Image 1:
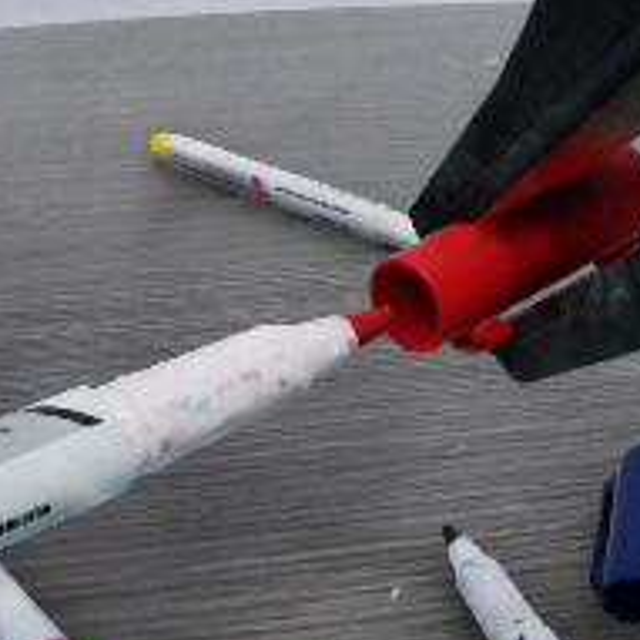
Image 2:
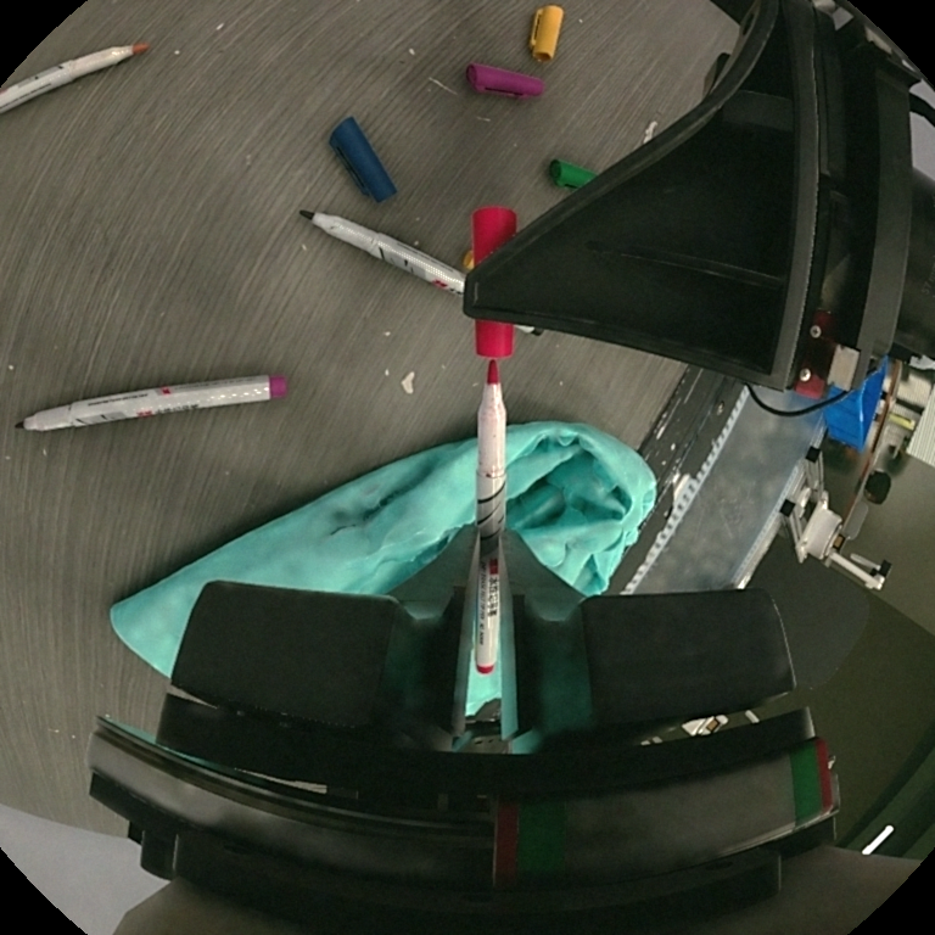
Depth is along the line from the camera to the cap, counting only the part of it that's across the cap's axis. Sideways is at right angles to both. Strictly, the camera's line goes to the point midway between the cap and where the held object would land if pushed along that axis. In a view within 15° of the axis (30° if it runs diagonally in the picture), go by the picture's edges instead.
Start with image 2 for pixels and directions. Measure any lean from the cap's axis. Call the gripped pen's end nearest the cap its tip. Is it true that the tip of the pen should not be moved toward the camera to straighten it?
No
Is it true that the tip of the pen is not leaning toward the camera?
Yes
